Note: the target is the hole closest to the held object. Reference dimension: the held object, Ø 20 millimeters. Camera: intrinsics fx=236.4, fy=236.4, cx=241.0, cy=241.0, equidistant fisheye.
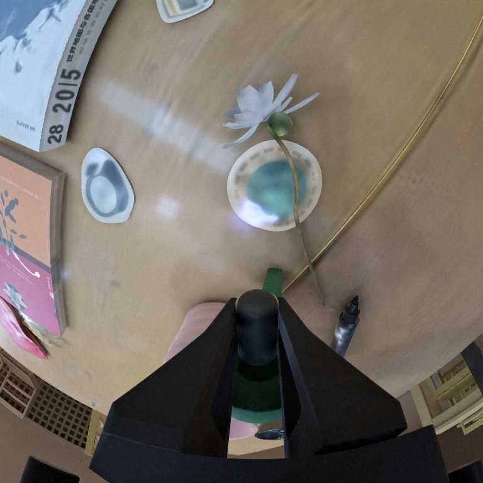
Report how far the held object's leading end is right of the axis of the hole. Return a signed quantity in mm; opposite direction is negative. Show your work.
Leading end at (257, 350), hole at (258, 360)
Gap along the axis ≈ 4.3 mm
Pushed straight in, it lands at (257, 354)
Its miss has a component of 1.6 px left
Scale that way ≈ 1.94 px/mm
Offset = 1.6 / 1.94 = 0.8 mm
Answer: -0.8

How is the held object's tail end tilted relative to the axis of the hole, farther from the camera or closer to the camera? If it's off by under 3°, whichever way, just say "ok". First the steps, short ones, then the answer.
Leading end at (257, 350)
30 mm back along its center line: (257, 309)
If it were straight, that would be at (258, 310)
The difference has a component of 1.1 px farther from the camera
At about 1.66 px/mm, that's 1.1 / 1.66 = 0.7 mm
Its tail end leans asin(0.7 / 30) = 1° that way, so its leading end points closer to the camera
Answer: ok

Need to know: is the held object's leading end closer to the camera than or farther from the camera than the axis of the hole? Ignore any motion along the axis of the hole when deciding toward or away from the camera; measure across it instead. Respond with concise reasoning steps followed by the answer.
Leading end at (257, 350), hole at (258, 360)
Gap along the axis ≈ 4.3 mm
Pushed straight in, it lands at (257, 354)
Its miss has a component of 5.8 px farther from the camera
Scale that way ≈ 1.56 px/mm
Offset = 5.8 / 1.56 = 3.7 mm
Answer: Farther

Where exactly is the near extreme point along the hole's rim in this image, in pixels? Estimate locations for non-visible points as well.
(258, 381)

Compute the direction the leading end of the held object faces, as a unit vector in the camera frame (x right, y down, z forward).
[0.05, 0.88, 0.46]

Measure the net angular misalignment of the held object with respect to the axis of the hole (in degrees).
2

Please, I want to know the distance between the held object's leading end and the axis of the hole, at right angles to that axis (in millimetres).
3.8
